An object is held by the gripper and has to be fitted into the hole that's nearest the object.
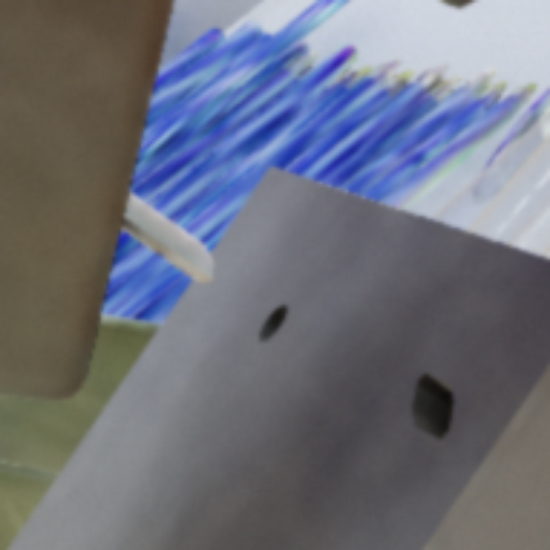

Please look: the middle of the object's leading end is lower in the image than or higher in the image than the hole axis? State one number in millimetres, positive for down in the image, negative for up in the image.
1.1

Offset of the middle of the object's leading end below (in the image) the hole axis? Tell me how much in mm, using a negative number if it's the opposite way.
1.1

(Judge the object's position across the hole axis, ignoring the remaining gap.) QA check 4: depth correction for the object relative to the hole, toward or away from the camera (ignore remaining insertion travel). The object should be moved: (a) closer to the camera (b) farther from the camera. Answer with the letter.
a

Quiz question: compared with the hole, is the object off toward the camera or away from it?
Away from it
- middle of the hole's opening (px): [432, 405]
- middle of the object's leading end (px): [207, 268]
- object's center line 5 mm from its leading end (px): [140, 221]
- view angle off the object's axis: 73°
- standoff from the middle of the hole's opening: 16.3 mm
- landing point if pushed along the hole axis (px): [415, 415]
